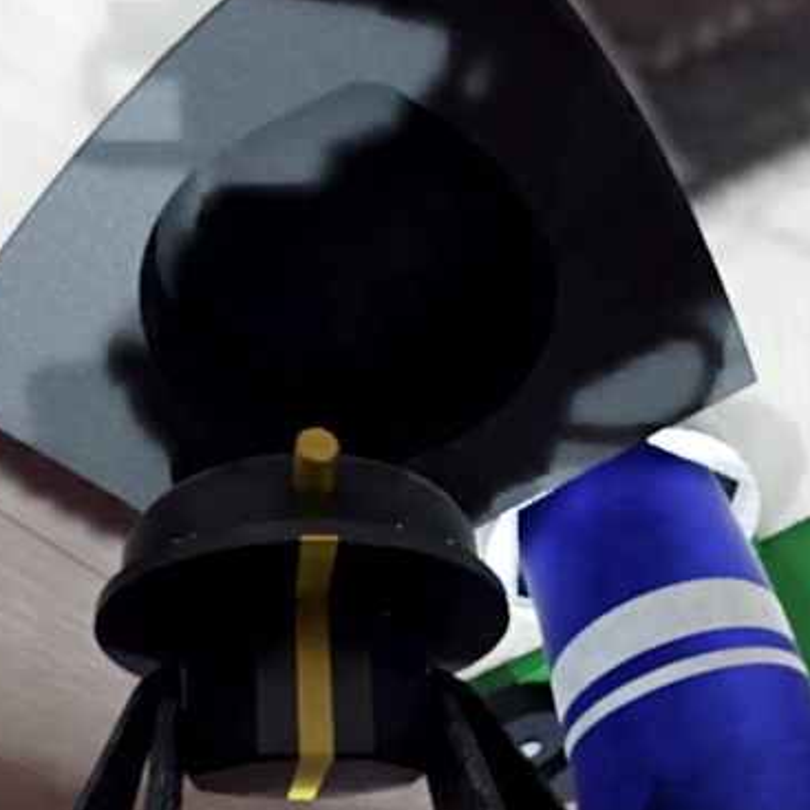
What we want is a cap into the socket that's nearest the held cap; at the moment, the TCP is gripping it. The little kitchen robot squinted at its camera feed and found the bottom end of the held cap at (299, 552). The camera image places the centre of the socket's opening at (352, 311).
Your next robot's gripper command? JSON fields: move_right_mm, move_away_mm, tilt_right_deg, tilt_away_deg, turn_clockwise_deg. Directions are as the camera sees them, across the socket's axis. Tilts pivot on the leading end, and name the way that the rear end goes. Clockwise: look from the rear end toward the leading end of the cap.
{"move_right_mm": 14.9, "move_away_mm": -37.1, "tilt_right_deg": 1, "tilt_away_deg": -12, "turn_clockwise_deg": 0}
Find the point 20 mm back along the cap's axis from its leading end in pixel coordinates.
(303, 645)
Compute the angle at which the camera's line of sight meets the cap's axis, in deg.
61
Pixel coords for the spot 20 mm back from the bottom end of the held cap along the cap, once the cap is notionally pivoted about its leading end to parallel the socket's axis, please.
(302, 634)
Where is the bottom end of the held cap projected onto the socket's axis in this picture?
(369, 394)
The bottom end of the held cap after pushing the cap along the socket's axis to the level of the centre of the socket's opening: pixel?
(295, 459)
